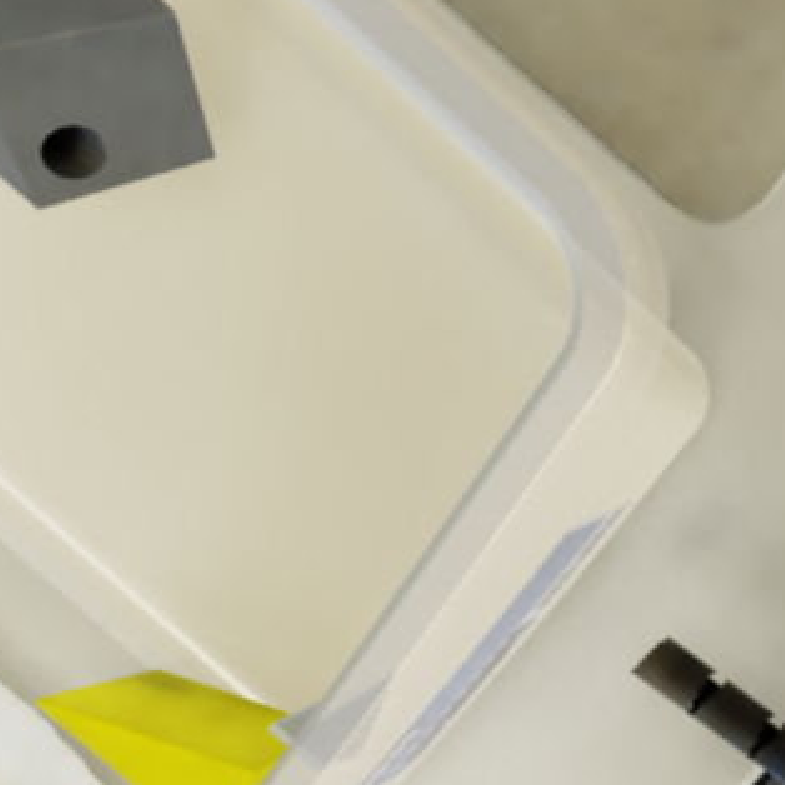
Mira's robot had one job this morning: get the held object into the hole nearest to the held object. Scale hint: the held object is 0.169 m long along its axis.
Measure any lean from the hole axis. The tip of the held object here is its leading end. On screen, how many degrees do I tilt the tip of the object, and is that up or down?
5°, up
